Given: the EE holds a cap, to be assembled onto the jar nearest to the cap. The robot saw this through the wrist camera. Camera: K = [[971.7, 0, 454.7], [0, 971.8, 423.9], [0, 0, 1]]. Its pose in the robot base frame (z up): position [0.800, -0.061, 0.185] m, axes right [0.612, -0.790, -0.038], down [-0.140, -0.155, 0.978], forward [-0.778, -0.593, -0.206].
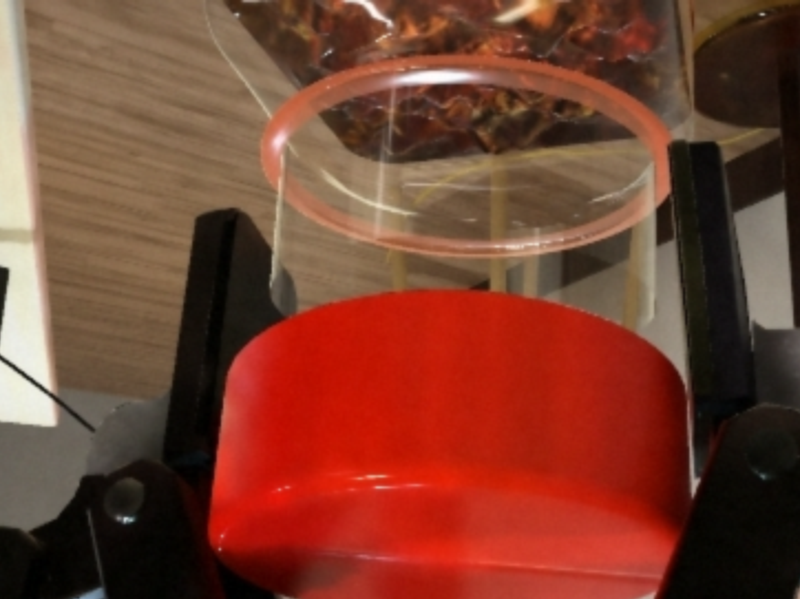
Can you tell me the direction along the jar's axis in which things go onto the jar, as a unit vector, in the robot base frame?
[0.00, 0.00, -1.00]
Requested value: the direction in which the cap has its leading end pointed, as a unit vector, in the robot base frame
[-0.18, -0.13, -0.97]
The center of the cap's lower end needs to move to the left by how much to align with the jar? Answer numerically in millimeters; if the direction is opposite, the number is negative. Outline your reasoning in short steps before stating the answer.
Leading end at (456, 411), jar at (468, 184)
Gap along the axis ≈ 32.7 mm
Pushed straight on, it lands at (465, 167)
Its miss has a component of 3.5 px to the left
Scale that way ≈ 7.49 px/mm
Offset = 3.5 / 7.49 = 0.5 mm
So: -0.5
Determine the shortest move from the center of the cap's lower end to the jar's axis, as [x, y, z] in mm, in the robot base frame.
[-3.6, -3.3, 0.0]
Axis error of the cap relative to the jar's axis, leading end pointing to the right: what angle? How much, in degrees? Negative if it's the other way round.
0
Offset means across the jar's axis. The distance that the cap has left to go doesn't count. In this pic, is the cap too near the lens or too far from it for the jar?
Too near
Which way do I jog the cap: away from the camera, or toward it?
away
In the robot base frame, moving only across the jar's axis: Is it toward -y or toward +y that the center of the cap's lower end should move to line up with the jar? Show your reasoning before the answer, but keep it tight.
Move to the right ≈ 0.5 mm, along [0.61, -0.79, 0.00]
Move away from the viewer ≈ 4.9 mm, along [-0.79, -0.61, 0.00]
y: 0.5 × -0.79 + 4.9 × -0.61 = -3.4 mm
So: -y
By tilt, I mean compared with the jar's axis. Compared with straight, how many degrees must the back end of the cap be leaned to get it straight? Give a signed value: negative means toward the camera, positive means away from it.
+13°
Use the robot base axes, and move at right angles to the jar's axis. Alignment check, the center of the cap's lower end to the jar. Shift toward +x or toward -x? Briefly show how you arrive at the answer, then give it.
Move to the right ≈ 0.5 mm, along [0.61, -0.79, 0.00]
Move away from the viewer ≈ 4.9 mm, along [-0.79, -0.61, 0.00]
x: 0.5 × 0.61 + 4.9 × -0.79 = -3.6 mm
So: -x
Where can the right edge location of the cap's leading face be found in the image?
(681, 418)
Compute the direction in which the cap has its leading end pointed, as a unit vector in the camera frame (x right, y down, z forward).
[0.03, -0.91, 0.42]
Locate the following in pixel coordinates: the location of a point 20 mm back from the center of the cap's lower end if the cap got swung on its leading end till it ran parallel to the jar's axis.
(449, 574)
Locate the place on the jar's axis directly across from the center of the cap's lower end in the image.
(459, 419)
